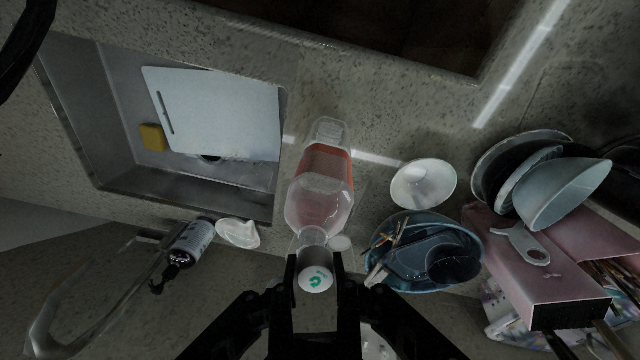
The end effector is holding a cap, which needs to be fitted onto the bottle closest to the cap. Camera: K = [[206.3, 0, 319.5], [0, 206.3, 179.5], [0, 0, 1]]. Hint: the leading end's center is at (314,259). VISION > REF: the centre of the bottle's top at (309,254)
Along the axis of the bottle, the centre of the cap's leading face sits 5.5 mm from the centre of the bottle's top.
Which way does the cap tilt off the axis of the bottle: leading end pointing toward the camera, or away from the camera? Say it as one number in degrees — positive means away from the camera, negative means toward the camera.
14.3
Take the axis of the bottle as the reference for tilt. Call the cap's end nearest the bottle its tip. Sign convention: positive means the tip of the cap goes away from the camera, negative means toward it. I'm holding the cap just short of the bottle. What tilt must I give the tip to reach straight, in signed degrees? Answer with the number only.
-14.3
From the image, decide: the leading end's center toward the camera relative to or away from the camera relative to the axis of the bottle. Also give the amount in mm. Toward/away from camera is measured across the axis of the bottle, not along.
Toward, 1.2 mm
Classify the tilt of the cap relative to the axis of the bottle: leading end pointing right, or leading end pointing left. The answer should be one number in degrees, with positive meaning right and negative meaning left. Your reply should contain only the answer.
-5.5
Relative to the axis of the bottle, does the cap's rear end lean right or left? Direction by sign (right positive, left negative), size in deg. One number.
5.5
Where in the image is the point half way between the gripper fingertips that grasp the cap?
(314,262)
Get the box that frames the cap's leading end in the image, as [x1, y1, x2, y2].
[296, 244, 332, 273]
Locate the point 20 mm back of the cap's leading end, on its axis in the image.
(314,276)
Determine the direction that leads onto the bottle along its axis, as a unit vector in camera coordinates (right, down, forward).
[0.09, -0.55, 0.83]
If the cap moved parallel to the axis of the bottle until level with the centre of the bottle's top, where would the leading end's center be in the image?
(315,254)
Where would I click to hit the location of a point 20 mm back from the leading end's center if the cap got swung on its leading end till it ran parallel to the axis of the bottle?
(312,280)
